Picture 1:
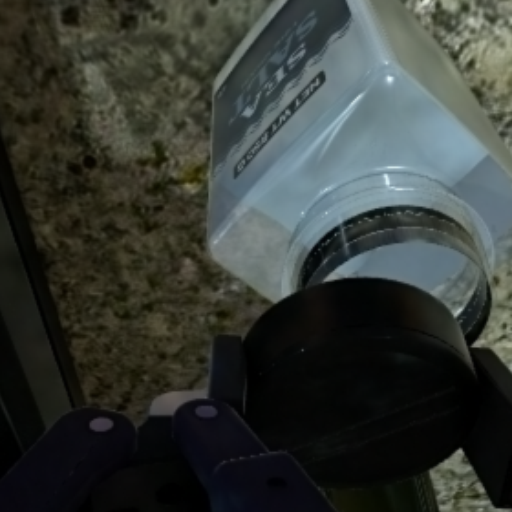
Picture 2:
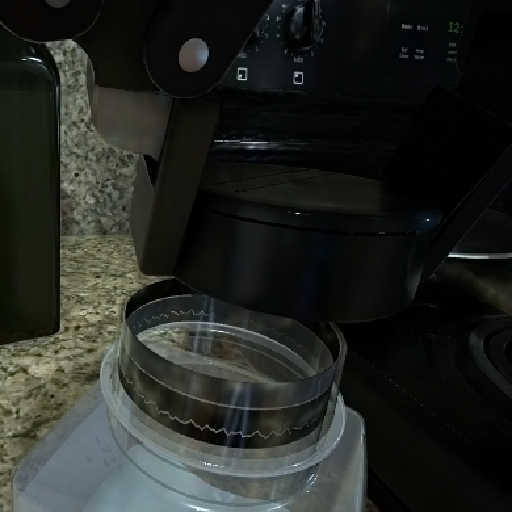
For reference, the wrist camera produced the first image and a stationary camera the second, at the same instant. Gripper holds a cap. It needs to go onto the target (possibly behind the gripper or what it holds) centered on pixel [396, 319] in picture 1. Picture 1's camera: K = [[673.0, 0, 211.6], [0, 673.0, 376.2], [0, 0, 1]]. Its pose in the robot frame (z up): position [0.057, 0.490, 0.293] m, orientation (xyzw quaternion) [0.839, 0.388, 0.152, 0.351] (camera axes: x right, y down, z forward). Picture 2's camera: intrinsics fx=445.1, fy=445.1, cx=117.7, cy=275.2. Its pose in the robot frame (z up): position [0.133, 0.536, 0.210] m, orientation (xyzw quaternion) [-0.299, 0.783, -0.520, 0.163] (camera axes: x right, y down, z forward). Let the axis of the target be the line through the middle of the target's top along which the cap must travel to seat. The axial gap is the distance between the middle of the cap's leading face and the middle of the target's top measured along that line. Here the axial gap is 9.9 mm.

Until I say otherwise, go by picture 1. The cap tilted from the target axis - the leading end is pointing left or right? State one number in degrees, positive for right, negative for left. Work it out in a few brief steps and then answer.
Leading end at (348, 363)
10 mm back along its center line: (352, 393)
If it were straight, that would be at (353, 392)
The difference has a component of 0.8 px left
At about 4.3 px/mm, that's 0.8 / 4.3 = 0.2 mm
Its tail end leans asin(0.2 / 10) = 1° that way, so its leading end points right
=> 1
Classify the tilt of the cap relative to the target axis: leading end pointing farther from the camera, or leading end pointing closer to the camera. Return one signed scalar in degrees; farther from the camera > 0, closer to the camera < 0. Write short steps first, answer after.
If it were straight, the cap would be seen about 45° from end-on
It's seen about 46° from end-on
Its tail end leans 46 - 45 = 1° farther from the camera, so its leading end points closer to the camera
=> -1
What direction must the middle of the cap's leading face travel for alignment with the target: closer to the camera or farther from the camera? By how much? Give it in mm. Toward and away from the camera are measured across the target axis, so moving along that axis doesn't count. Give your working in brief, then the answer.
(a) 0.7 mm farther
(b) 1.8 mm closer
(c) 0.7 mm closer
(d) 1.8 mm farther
Picture 1: leading end at (348, 363), target at (396, 319)
Picture 2: leading end at (275, 266), target at (228, 318)
Let g be the gap along the axis, d the offset away from picture 1's camera, and s the offset to the right in picture 1
s ≈ -13.7 mm
In picture 1 it looks 7.4 mm out along the axis: 0.67 g + 0.74 d + 0.04 s = 7.4
In picture 2 it looks 8.3 mm across the axis (right is positive): -0.71 d - 0.7 s = 8.3
Solving: g = 9.9 mm, d = 1.8 mm
=> b
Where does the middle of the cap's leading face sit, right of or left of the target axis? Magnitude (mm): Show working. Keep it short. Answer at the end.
Leading end at (348, 363), target at (396, 319)
Gap along the axis ≈ 9.9 mm
Pushed straight on, it lands at (343, 336)
Its miss has a component of 55.4 px left
Scale that way ≈ 4.05 px/mm
Offset = 55.4 / 4.05 = 13.7 mm
=> 13.7 mm left
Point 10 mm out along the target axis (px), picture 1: (403, 346)
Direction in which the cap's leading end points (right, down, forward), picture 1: [0.03, -0.72, 0.69]
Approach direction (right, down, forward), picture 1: [0.02, -0.71, 0.71]
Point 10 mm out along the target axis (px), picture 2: (235, 277)
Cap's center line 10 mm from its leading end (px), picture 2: (284, 224)
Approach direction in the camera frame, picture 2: [-0.06, 0.91, 0.41]
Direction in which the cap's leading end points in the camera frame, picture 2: [-0.06, 0.92, 0.38]
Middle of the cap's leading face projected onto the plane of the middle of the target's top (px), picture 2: (266, 304)
